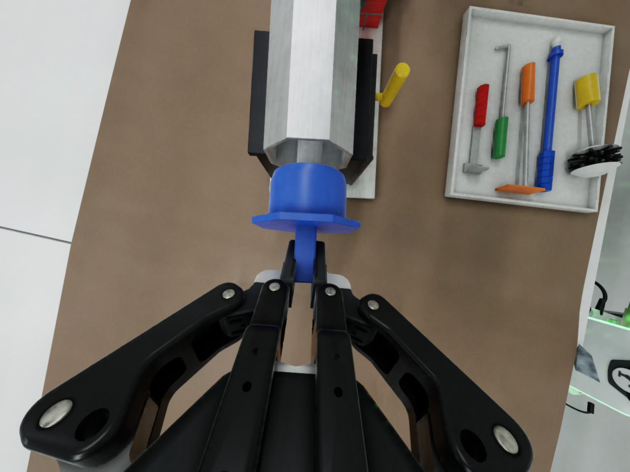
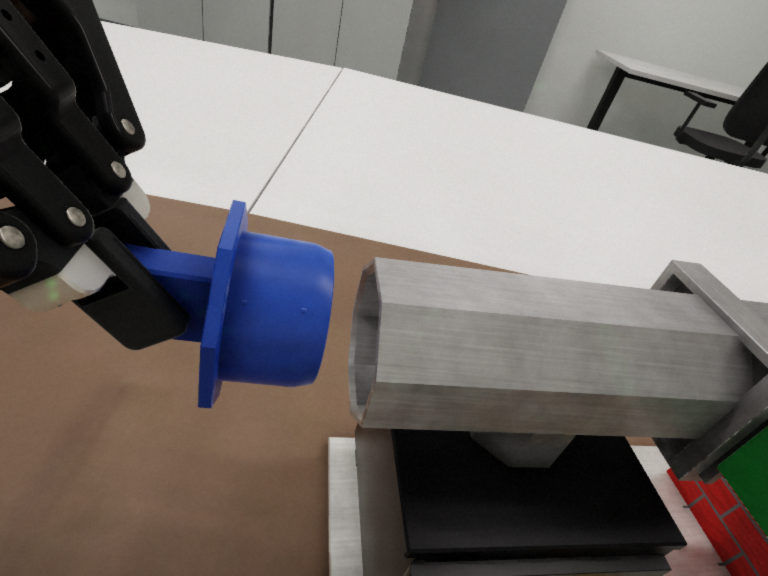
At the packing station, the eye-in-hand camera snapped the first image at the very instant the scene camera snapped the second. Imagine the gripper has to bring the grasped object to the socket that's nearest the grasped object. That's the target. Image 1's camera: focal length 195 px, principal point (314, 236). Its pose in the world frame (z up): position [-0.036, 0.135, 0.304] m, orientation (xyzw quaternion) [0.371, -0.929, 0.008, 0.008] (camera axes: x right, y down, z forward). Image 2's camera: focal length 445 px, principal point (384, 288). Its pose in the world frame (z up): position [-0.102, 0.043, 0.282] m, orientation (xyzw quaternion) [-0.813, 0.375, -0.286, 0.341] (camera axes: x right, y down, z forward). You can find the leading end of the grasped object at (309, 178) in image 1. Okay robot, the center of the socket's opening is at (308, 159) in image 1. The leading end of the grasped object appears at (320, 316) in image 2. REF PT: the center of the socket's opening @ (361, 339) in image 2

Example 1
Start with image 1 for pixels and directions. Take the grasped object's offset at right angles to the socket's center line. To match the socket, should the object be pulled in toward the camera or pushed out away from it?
Pushed out

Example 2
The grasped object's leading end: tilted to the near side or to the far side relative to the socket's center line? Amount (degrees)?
far side, 3.9 deg

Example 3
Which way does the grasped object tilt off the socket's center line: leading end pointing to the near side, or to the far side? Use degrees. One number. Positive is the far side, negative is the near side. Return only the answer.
3.9
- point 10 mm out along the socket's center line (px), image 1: (307, 173)
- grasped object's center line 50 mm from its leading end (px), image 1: (305, 255)
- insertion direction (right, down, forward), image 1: [0.05, -1.00, 0.01]
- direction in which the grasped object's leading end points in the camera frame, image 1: [0.05, -1.00, 0.08]
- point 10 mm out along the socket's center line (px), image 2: (334, 337)
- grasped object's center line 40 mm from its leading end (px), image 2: (196, 299)
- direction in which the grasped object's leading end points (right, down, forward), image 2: [0.96, 0.15, 0.25]
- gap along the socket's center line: 16.5 mm
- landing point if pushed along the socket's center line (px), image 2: (367, 320)
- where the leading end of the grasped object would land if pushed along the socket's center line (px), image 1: (310, 152)
